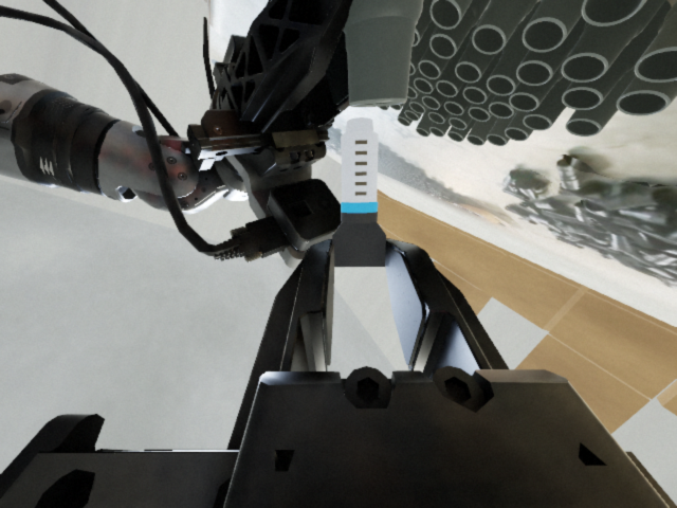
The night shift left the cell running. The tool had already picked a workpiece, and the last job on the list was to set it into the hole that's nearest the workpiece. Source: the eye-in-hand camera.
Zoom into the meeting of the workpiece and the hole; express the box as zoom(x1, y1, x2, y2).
zoom(280, 50, 480, 250)
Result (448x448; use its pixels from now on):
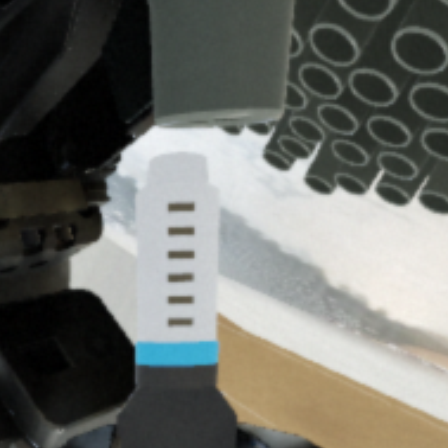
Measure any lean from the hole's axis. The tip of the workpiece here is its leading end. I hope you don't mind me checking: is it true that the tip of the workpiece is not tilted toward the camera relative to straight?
Yes
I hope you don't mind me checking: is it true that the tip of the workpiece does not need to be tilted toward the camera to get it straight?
No
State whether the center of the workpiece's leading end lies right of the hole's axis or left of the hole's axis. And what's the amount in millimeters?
left, 7 mm
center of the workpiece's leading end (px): [178, 160]
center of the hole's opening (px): [217, 122]
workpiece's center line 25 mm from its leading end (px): [177, 312]
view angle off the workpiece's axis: 75°
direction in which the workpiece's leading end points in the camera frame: [-0.02, -0.96, -0.26]
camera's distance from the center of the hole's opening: 10.2 cm
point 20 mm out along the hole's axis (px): [214, 251]
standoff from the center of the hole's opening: 5 mm
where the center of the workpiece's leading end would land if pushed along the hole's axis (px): [177, 125]
